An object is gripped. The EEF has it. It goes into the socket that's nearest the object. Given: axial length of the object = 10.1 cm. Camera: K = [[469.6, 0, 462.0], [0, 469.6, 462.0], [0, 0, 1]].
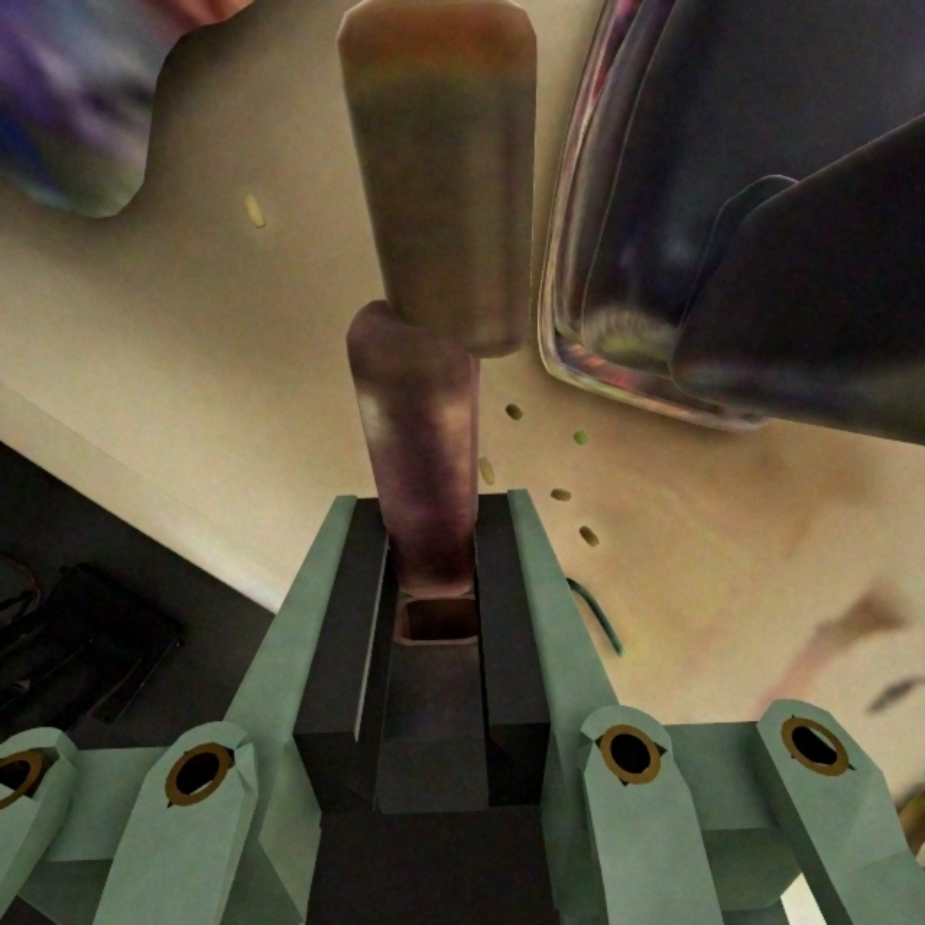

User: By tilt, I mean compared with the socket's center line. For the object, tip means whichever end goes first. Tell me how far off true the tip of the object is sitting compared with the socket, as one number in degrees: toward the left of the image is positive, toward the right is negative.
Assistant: -1.9°

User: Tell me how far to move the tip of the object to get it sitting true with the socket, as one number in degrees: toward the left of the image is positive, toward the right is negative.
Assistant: 1.9°

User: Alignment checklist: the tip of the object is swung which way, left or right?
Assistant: right

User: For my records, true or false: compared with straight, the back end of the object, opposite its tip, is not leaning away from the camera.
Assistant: True

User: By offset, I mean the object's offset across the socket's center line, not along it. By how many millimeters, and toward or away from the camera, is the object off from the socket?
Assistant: 2 mm away from the camera.
